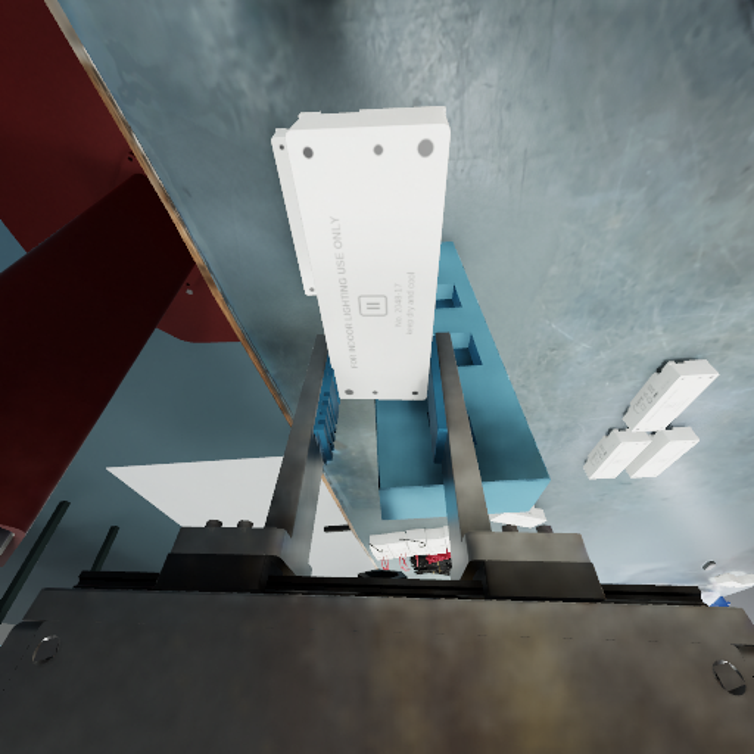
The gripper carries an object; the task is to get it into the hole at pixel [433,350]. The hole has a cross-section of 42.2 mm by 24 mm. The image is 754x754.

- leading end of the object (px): [382, 382]
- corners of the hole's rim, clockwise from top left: [389, 337], [471, 332], [482, 365], [392, 370]
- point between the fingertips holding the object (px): [383, 354]
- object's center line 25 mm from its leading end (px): [380, 339]
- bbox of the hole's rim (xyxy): [389, 332, 482, 370]
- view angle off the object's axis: 42°
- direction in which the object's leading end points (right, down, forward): [0.05, 0.68, 0.73]
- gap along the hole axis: 4 mm
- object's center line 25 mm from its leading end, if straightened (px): [380, 339]
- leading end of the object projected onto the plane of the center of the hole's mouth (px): [383, 388]
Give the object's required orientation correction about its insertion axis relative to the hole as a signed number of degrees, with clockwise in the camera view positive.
-6°
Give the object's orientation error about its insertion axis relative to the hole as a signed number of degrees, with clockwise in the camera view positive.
6°
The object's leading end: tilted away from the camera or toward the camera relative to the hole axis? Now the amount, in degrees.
0°
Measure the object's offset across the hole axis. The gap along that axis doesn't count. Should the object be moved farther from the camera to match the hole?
Yes
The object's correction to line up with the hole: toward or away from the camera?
Away
